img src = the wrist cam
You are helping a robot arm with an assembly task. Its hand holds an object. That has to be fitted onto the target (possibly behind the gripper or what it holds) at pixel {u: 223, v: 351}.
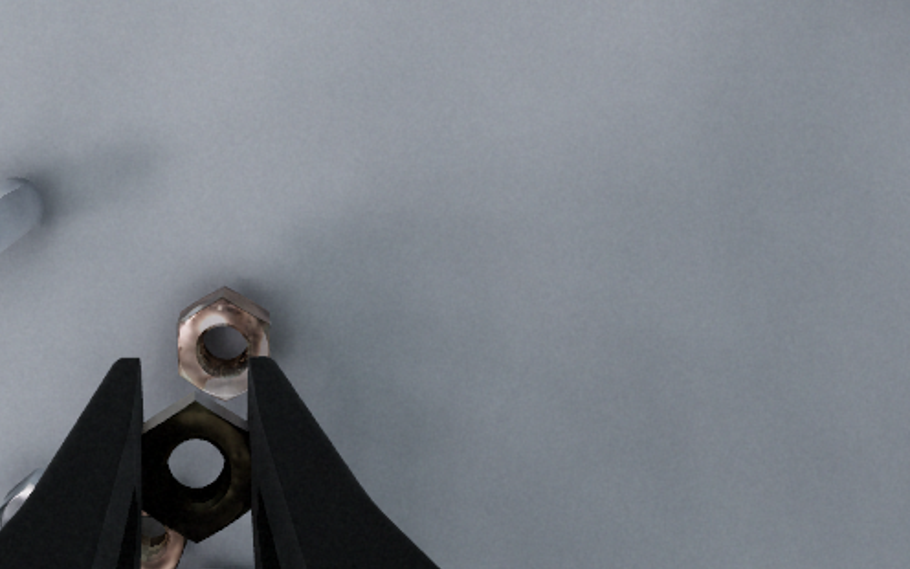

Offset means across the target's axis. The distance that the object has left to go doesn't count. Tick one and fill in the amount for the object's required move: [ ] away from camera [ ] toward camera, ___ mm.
Toward camera, 4.0 mm
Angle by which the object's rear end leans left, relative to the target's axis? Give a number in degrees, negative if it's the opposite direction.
-3.5
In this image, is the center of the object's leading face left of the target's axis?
yes
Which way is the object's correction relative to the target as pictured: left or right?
Right
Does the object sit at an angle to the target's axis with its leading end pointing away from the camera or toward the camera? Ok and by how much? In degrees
12.5° away
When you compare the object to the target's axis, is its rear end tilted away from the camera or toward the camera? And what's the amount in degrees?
12.5° toward
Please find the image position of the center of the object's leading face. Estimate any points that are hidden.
(195, 455)
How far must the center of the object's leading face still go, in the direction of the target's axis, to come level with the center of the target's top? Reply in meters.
0.0281 m
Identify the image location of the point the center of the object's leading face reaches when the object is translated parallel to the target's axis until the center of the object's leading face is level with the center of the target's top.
(210, 372)
